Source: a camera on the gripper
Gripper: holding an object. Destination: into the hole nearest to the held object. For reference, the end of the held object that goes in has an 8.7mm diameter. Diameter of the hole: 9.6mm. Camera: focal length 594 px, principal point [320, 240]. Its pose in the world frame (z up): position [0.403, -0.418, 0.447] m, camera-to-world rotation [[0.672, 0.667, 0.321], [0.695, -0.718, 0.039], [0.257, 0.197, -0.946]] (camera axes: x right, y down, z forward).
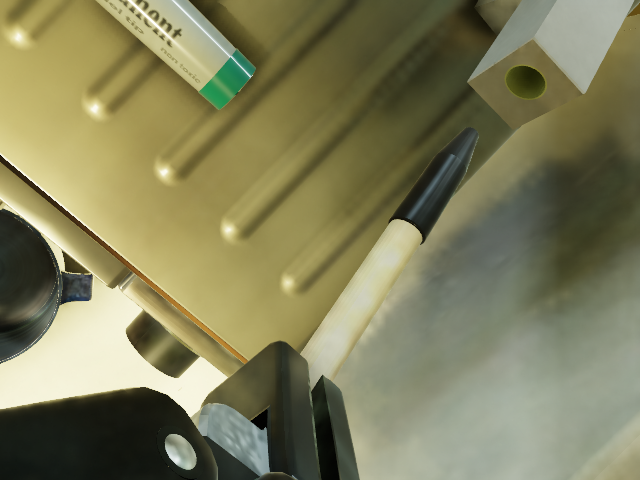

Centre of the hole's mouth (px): [525, 82]
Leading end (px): [471, 132]
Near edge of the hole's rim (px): [534, 68]
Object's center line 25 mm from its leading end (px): [424, 204]
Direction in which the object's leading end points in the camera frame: [0.54, -0.72, 0.44]
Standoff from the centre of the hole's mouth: 15.9 mm
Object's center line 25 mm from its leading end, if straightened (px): [425, 206]
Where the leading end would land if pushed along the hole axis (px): [497, 91]
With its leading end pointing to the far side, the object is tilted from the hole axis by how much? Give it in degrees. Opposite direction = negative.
1.0
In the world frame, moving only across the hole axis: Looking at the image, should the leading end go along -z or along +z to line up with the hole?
+z
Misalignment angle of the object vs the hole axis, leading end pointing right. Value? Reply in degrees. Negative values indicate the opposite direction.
0.8
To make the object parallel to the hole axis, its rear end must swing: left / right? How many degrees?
0.8° right
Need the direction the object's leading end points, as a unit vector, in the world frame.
[0.02, 0.91, -0.42]
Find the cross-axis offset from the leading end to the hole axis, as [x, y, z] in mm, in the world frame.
[0.6, 3.5, 7.6]
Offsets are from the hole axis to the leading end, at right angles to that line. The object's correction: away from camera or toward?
Toward the camera.
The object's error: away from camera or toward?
Away from the camera.
